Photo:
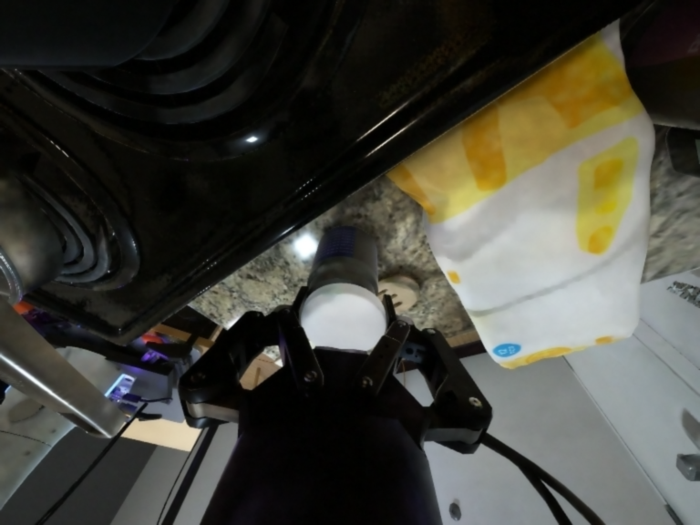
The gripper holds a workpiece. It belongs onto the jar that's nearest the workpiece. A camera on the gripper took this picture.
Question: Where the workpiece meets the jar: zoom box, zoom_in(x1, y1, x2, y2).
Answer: zoom_in(260, 230, 390, 360)
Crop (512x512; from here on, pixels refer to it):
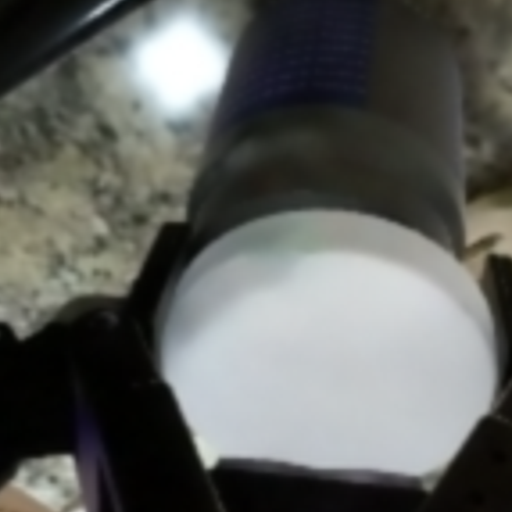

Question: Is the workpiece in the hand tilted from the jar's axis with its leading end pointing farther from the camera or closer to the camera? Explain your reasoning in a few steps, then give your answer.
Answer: If it were straight, the workpiece would be seen about 52° from end-on
It's seen about 45° from end-on
Its rear end leans 52 - 45 = 7° closer to the camera, so its leading end points farther from the camera
Answer: farther
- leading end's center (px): [331, 340]
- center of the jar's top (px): [317, 294]
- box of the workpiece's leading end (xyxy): [171, 208, 493, 449]
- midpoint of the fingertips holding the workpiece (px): [338, 262]
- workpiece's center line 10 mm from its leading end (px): [326, 377]
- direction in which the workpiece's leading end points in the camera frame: [0.06, -0.51, 0.86]
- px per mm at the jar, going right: 4.7
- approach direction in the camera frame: [0.08, -0.61, 0.79]
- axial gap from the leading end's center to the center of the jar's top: 11.3 mm
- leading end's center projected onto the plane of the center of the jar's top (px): [336, 297]
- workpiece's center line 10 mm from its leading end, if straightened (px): [326, 382]
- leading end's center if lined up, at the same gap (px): [310, 337]
